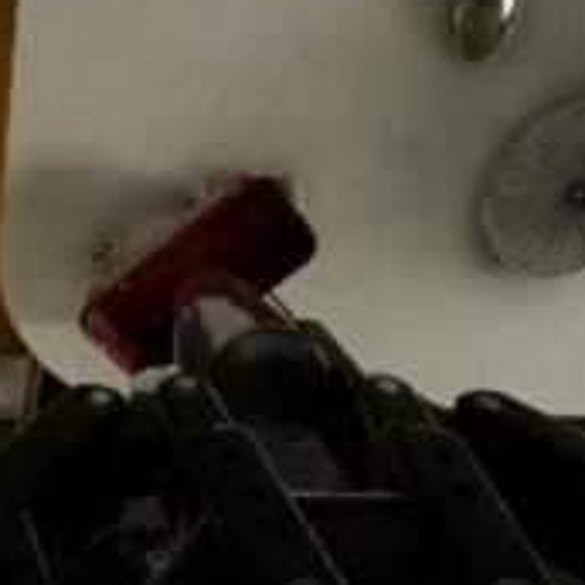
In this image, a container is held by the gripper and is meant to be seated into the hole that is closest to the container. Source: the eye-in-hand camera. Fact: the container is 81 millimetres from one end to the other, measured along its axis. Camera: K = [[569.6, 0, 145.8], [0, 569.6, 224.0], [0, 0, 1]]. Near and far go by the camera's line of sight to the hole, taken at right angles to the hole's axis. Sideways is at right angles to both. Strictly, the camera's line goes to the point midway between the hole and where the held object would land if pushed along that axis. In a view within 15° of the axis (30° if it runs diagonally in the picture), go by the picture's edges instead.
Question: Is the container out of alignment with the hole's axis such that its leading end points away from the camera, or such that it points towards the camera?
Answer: Away
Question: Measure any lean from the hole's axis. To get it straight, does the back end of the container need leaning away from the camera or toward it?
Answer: Away from the camera
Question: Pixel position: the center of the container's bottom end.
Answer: (211, 308)
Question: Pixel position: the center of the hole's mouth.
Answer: (200, 284)
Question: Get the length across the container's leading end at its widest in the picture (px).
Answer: 81 px
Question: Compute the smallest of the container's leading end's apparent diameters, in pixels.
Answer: 78 px
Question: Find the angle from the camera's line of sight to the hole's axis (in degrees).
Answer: 34 degrees
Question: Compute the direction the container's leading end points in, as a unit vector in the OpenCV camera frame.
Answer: [-0.06, -0.09, 0.99]
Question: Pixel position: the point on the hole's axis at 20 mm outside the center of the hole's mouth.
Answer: (213, 311)
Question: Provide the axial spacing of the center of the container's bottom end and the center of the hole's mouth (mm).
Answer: 18 mm
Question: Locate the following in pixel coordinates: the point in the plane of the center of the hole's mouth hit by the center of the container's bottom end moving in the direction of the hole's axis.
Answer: (199, 284)
